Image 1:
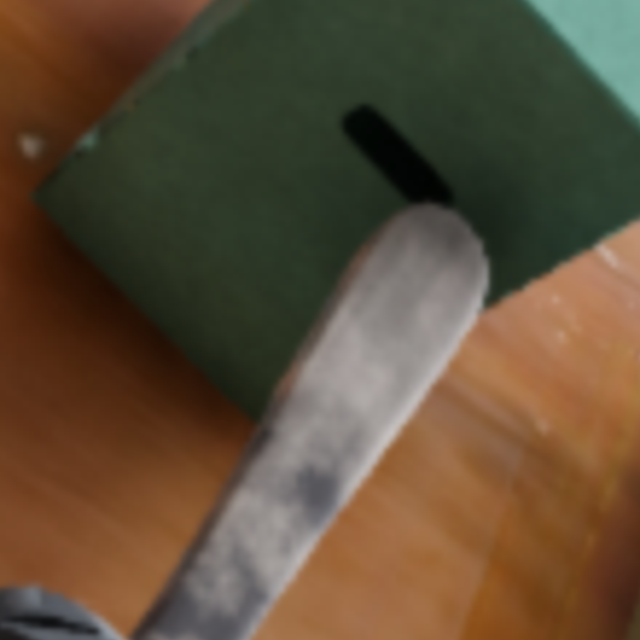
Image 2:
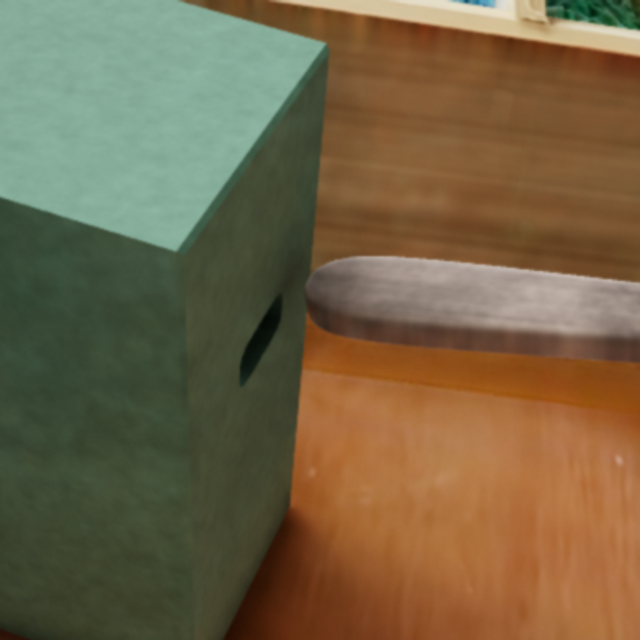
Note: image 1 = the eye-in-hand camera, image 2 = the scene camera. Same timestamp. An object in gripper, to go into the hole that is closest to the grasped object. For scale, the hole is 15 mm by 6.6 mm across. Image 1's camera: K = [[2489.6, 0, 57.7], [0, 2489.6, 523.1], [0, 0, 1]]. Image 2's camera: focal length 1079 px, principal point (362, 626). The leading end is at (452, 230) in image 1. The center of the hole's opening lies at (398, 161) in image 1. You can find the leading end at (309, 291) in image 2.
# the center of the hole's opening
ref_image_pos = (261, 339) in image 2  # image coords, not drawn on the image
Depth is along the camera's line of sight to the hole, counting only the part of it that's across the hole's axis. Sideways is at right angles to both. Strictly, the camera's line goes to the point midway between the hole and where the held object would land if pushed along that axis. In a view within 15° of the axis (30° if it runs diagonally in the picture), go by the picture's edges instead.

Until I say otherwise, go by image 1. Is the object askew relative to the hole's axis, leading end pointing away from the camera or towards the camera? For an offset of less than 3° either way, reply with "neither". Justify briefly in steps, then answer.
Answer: If it were straight, the object would be seen about 49° from end-on
It's seen about 36° from end-on
Its tail end leans 49 - 36 = 13° towards the camera, so its leading end points away from the camera
So: away
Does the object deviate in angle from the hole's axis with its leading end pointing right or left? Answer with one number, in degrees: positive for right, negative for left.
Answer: -3
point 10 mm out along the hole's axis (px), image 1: (352, 217)
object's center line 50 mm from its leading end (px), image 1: (277, 501)
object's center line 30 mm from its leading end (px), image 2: (533, 313)
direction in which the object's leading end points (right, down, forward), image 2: [-0.94, -0.18, 0.28]
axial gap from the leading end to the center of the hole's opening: 3.2 mm
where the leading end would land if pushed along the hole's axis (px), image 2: (286, 284)
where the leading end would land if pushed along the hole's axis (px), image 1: (466, 211)
